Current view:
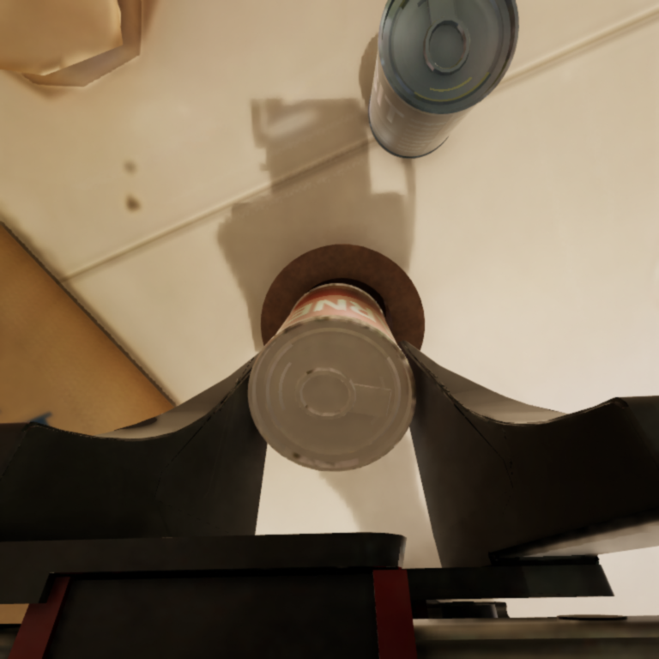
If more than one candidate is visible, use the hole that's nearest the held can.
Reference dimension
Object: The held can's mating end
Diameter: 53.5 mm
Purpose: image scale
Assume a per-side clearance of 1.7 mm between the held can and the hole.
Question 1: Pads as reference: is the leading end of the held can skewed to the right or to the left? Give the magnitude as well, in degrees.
0 degrees

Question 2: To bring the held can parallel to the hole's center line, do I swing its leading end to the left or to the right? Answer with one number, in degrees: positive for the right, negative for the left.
+1

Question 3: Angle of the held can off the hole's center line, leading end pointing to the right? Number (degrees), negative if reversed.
-1

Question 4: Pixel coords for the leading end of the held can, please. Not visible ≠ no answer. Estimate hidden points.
[336, 333]

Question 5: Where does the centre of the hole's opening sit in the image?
[341, 328]

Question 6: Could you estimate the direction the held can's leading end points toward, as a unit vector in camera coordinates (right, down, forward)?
[0.04, -0.25, 0.97]

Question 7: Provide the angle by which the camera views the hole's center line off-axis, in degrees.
14 degrees

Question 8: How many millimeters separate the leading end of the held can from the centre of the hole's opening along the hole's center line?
Unclear from nearly end-on: roughly 2 to 23 mm. A side view would help.

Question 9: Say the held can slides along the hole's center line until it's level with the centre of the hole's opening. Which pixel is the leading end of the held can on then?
[337, 328]

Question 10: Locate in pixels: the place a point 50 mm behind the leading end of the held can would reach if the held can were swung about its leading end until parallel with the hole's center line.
[332, 364]

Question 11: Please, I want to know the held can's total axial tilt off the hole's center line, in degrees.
1 degree
